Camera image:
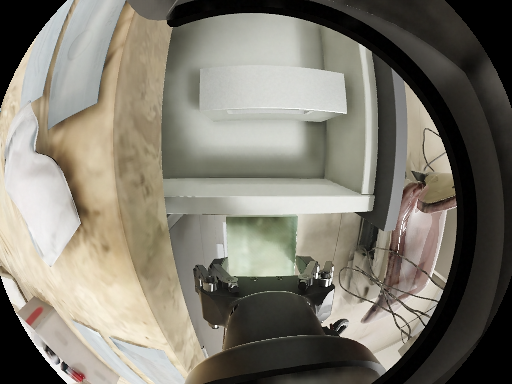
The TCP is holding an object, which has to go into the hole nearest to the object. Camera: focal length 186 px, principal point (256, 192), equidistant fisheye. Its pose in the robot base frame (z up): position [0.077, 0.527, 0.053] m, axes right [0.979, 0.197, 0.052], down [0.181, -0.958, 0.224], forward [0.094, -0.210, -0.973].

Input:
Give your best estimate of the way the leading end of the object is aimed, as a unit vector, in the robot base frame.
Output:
[-0.20, 0.97, -0.12]

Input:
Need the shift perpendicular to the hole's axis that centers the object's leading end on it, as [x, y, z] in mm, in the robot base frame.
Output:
[10.7, 2.4, 0.9]

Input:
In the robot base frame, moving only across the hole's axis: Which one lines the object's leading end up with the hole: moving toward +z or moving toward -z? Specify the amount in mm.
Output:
Unclear from this view: somewhere between 10.0 mm -z and 9.0 mm +z. I'd look again from closer, or from another side.

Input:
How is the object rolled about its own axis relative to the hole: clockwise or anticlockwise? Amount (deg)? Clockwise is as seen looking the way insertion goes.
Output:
anticlockwise, 4°

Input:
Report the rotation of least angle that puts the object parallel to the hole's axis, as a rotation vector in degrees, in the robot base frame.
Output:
[7, 1, 1]

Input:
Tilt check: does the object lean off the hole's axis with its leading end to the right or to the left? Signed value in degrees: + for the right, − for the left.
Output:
1

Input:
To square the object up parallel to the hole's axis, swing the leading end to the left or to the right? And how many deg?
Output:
left, 1°

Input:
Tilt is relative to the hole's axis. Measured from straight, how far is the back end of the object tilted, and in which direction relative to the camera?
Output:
7°, toward the camera

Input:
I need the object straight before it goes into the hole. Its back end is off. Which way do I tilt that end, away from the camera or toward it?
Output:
Away from the camera.
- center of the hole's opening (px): (270, 111)
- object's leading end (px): (261, 214)
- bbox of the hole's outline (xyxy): [230, 110, 310, 114]
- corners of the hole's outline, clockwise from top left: (230, 110), (310, 111), (304, 114), (232, 113)
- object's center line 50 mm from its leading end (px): (261, 254)
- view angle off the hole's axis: 78°
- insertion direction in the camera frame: [-0.02, -0.97, -0.23]
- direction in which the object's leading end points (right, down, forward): [-0.01, -0.99, -0.11]
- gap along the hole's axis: 114.0 mm
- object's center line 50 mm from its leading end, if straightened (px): (262, 252)
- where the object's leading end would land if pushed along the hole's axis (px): (259, 111)
